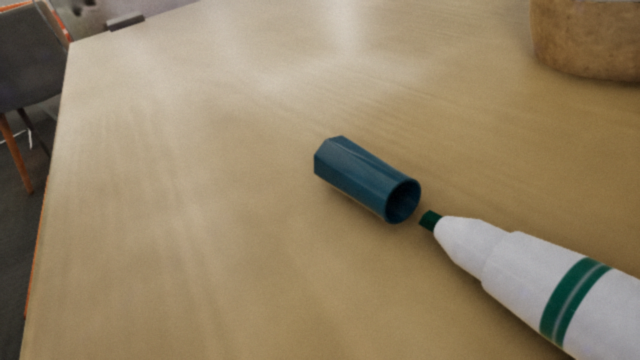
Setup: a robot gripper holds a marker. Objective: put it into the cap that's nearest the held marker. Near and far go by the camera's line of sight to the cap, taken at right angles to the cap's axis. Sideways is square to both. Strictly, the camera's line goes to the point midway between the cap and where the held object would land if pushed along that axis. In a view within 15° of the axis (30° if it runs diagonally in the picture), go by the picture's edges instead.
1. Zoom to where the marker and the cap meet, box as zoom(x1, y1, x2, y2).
zoom(340, 130, 510, 300)
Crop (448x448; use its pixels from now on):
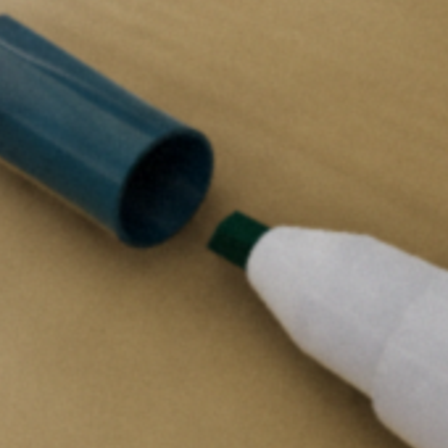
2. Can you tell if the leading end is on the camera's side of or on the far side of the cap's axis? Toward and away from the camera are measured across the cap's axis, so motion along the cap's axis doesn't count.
Far side
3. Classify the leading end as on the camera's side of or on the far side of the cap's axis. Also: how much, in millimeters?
2 mm to the far side
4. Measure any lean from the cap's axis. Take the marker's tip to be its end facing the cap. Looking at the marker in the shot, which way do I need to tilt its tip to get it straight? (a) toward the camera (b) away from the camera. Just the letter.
a
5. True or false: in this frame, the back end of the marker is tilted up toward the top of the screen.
True
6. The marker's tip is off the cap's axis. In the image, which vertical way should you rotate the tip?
Up
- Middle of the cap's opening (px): (165, 189)
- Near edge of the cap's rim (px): (133, 169)
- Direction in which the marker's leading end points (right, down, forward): [-0.53, -0.35, 0.77]
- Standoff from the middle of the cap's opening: 6 mm
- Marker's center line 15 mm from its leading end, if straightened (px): (333, 307)
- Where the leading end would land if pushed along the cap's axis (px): (169, 203)
